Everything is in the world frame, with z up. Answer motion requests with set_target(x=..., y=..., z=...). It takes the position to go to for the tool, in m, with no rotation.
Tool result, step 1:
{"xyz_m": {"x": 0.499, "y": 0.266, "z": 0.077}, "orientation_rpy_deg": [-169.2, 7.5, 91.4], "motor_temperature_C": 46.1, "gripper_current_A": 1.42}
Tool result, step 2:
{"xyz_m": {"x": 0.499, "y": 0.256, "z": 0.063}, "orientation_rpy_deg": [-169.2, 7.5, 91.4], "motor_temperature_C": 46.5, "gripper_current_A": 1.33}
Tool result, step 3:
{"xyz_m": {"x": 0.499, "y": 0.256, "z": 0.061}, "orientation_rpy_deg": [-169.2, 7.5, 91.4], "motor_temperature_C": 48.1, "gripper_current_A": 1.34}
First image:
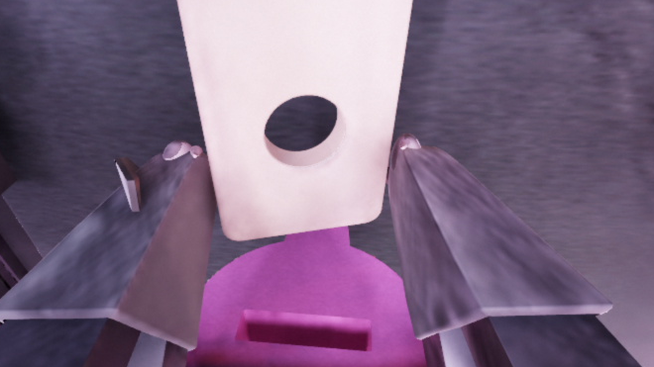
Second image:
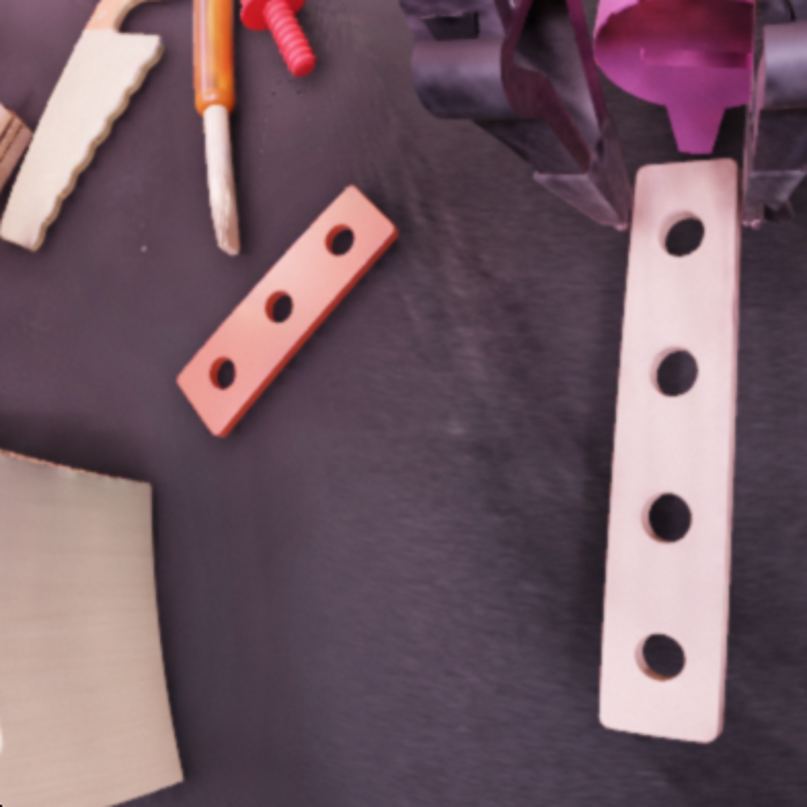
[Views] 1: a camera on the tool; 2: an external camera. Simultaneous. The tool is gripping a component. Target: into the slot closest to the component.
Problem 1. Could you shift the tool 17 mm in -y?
set_target(x=0.499, y=0.239, z=0.061)
